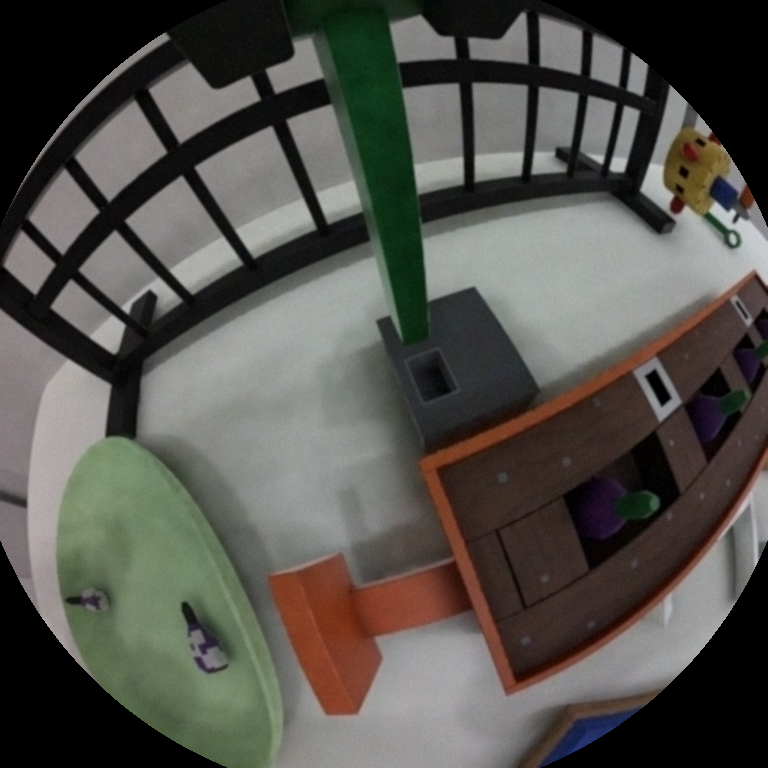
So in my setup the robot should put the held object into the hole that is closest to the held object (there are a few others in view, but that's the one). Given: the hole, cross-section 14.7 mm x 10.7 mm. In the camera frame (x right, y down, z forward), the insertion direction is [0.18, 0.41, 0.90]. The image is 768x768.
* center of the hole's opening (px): (431, 375)
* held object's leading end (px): (411, 336)
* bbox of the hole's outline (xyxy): [406, 349, 458, 403]
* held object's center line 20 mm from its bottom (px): (400, 273)
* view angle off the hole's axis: 26°
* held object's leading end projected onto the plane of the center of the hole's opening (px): (417, 375)
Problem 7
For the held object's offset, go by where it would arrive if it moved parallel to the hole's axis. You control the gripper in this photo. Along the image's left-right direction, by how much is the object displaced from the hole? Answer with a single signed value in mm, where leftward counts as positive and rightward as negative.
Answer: +4.0 mm
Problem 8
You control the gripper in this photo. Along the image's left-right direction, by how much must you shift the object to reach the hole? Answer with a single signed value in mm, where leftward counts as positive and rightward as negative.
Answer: -4.0 mm
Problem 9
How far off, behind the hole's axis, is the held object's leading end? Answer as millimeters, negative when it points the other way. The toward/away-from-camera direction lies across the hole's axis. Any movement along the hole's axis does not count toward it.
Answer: 0.4
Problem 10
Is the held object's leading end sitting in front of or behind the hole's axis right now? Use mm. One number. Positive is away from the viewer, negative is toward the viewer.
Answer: 0.4
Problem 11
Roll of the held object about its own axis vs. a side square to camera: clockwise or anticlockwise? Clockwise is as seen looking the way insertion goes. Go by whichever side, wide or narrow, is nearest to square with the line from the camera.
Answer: anticlockwise
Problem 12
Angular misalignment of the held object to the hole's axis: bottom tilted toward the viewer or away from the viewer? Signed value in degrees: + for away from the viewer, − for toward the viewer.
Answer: -1
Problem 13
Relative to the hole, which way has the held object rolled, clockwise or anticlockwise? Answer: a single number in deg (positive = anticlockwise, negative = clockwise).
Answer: 0
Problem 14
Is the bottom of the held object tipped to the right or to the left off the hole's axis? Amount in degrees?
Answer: 0°
